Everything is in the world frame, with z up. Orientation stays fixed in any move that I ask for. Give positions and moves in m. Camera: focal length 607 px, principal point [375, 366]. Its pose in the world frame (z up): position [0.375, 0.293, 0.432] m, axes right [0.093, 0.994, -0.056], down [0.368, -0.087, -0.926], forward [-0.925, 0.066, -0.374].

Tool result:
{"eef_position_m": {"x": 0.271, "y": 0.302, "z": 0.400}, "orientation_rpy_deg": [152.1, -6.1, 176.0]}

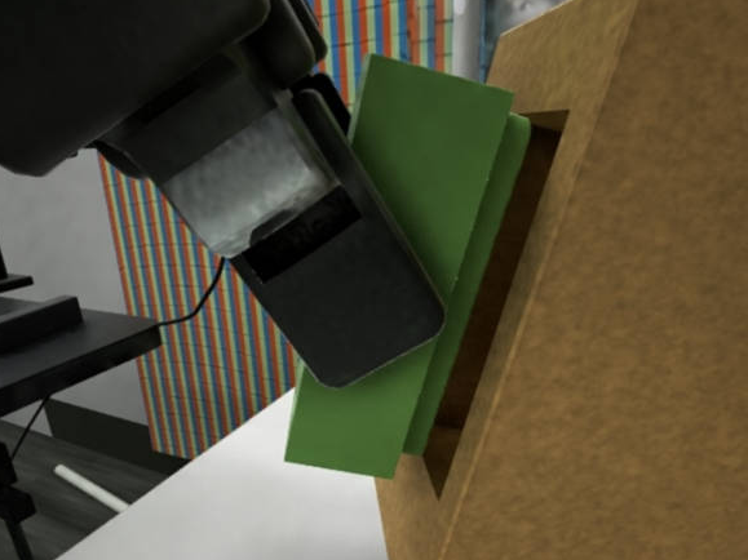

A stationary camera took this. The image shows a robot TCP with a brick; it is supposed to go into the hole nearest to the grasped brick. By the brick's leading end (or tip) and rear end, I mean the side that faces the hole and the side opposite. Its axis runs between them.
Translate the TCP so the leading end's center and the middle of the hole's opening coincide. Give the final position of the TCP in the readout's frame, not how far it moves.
{"x": 0.270, "y": 0.305, "z": 0.397}
